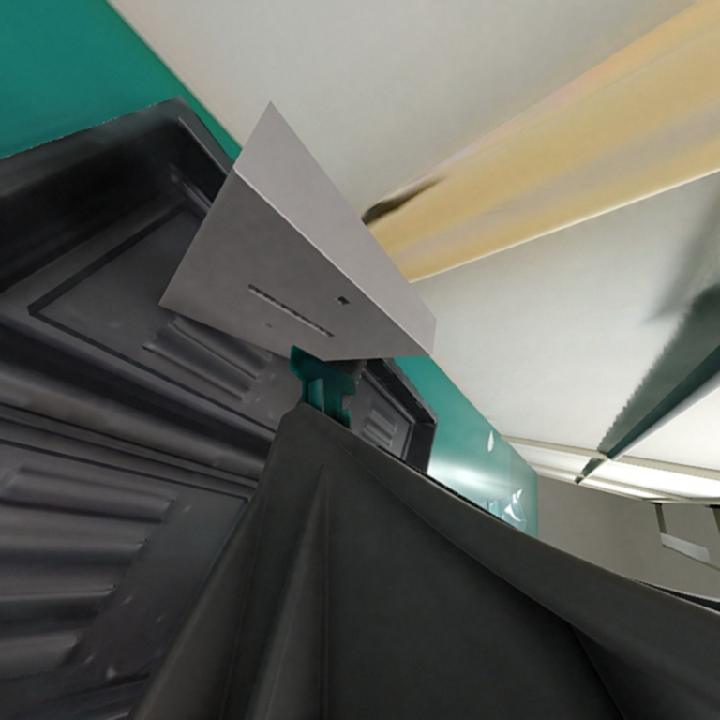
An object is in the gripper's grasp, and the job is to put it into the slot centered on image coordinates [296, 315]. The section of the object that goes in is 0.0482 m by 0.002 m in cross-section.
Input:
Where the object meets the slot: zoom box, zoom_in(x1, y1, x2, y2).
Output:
zoom_in(250, 240, 480, 470)
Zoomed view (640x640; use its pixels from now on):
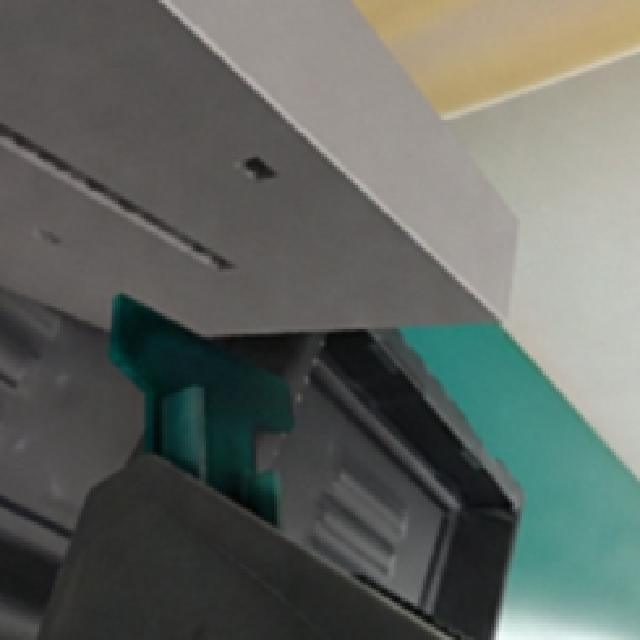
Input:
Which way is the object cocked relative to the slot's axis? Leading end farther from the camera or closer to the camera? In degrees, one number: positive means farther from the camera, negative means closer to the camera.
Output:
+18
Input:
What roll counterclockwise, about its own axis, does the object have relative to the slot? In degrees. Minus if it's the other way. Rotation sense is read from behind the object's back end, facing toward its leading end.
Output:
-4
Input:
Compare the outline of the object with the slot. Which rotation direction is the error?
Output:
Clockwise
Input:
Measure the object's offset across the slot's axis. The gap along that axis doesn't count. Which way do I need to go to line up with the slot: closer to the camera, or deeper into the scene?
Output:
Closer to the camera.
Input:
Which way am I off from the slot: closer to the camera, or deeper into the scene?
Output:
Deeper into the scene.
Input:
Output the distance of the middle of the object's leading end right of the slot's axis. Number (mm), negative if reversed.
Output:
+22.8
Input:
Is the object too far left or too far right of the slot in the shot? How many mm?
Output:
Right, 22.8 mm
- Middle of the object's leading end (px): [213, 343]
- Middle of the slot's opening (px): [128, 210]
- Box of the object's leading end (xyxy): [113, 292, 288, 380]
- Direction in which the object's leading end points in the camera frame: [-0.10, -0.86, 0.49]
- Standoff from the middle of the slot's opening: 20.3 mm
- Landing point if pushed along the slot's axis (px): [238, 251]
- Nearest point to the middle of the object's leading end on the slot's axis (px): [96, 306]
